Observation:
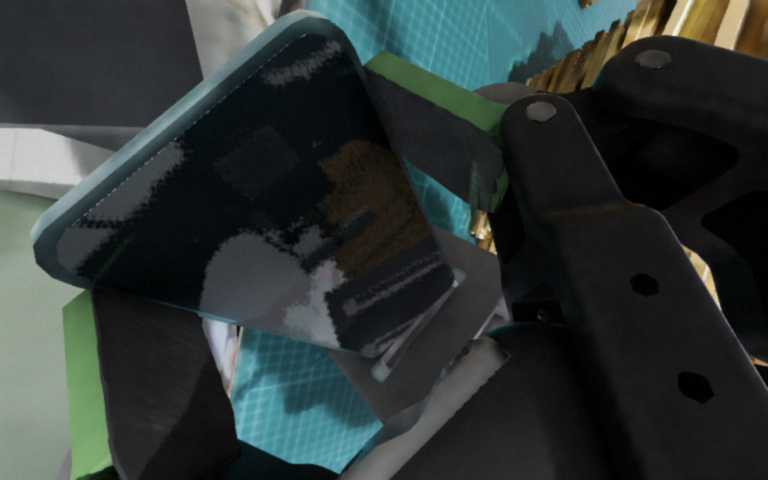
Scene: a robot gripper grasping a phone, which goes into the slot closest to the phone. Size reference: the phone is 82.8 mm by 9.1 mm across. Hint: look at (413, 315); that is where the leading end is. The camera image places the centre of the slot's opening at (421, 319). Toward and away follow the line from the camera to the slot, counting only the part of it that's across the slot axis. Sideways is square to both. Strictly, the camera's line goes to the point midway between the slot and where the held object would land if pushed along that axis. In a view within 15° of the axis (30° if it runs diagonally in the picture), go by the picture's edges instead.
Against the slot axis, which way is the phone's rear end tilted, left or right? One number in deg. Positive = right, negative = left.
-8

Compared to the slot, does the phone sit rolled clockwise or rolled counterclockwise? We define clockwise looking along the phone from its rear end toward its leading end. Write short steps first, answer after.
Across its leading end, its midline runs from (378, 349) to (448, 283)
Matched to the slot, that would run from (384, 356) to (441, 278)
So it's rolled about 11° clockwise
=> Clockwise

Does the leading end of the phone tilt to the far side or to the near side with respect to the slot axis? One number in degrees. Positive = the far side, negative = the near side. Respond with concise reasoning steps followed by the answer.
Leading end at (413, 315)
50 mm back along its center line: (388, 295)
If it were straight, that would be at (397, 284)
The difference has a component of 4.9 px to the near side
At about 1.52 px/mm, that's 4.9 / 1.52 = 3.2 mm
Its rear end leans asin(3.2 / 50) = 4° that way, so its leading end points to the far side
=> 4

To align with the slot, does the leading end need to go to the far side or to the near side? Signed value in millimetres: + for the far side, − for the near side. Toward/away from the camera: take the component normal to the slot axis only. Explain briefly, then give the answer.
Leading end at (413, 315), slot at (421, 319)
Gap along the axis ≈ 6.6 mm
Pushed straight in, it lands at (415, 319)
Its miss has a component of 3.3 px to the far side
Scale that way ≈ 1.3 px/mm
Offset = 3.3 / 1.3 = 2.5 mm
=> -2.5

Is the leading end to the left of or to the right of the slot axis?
Left

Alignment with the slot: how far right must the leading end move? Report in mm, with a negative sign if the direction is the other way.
3.9

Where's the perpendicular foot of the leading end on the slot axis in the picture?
(420, 316)
